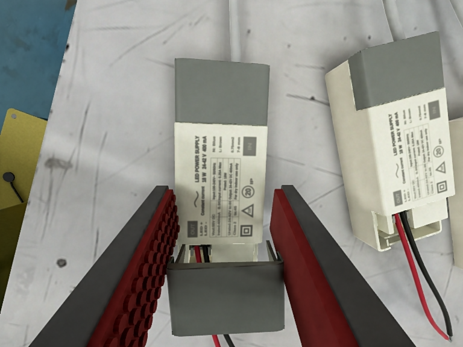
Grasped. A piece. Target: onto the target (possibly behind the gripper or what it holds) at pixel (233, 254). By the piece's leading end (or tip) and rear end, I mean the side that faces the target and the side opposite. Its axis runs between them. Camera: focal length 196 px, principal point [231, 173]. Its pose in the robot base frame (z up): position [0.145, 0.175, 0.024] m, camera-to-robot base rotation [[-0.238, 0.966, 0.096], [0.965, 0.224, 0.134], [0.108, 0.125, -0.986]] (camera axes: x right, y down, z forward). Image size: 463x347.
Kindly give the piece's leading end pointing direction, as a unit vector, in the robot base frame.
[-0.02, 0.09, -1.00]
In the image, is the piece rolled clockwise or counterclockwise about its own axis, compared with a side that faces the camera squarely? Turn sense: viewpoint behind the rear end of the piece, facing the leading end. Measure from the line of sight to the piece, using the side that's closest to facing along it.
Counterclockwise
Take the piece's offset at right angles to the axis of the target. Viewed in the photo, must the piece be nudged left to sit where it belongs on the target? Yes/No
No
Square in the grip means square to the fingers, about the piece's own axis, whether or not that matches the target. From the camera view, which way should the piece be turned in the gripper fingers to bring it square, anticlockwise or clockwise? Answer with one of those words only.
clockwise
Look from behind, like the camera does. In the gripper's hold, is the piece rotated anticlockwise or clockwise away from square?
It's rotated anticlockwise by 2 degrees.
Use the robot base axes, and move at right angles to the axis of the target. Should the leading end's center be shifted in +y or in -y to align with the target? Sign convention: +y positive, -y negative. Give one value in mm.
4
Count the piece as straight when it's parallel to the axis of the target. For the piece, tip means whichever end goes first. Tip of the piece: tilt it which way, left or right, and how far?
5° to the left
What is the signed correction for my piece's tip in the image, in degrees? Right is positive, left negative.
-5°
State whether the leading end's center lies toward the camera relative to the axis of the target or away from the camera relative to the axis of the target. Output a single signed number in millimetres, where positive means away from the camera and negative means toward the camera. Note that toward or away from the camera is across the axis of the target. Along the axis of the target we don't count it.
-1
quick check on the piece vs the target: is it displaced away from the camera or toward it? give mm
toward the camera, 1 mm
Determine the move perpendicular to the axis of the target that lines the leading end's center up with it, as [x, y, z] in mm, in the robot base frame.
[-0.3, 3.8, 0.0]
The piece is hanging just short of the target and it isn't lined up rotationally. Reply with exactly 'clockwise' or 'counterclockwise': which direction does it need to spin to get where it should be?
clockwise
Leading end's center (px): [227, 266]
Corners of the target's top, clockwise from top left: [211, 242], [254, 241], [253, 266], [211, 268]
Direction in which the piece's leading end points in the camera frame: [-0.02, -0.13, 0.99]
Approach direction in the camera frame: [-0.11, -0.12, 0.99]
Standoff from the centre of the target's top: 10 mm
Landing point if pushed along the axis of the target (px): [225, 254]
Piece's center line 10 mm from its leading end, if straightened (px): [229, 283]
